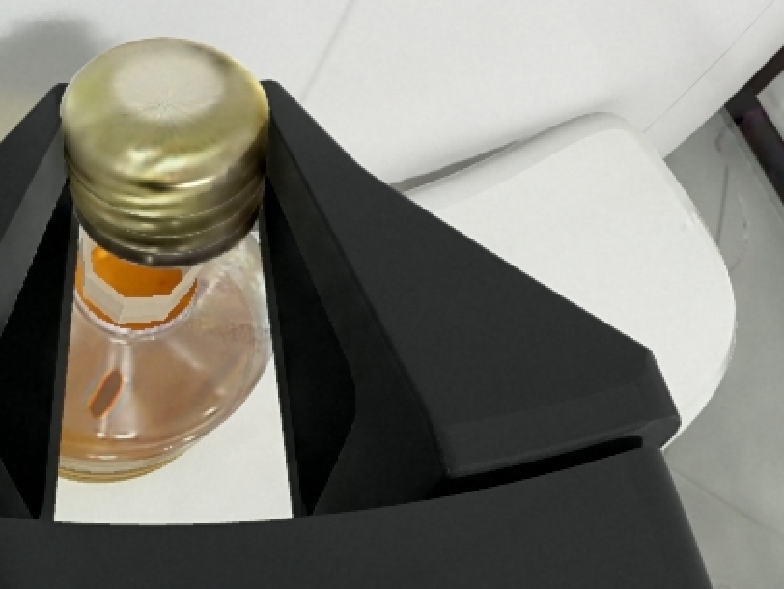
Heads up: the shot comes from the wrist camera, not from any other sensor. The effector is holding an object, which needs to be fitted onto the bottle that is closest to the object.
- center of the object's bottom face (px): [167, 186]
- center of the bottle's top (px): [141, 250]
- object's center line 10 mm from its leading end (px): [167, 145]
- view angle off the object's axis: 35 deg
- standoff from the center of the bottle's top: 0.034 m
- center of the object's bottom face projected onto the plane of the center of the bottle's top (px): [143, 258]
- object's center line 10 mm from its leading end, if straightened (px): [176, 157]
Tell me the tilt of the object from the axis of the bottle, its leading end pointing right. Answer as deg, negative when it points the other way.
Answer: 10
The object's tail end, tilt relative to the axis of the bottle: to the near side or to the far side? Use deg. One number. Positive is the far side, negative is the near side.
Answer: 9
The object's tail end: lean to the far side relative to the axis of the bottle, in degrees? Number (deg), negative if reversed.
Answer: 9
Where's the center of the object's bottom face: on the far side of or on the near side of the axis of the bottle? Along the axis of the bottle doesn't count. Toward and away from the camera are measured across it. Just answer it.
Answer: near side
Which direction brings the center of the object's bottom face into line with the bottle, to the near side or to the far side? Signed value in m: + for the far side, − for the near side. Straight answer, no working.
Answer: 0.002
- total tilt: 13 deg
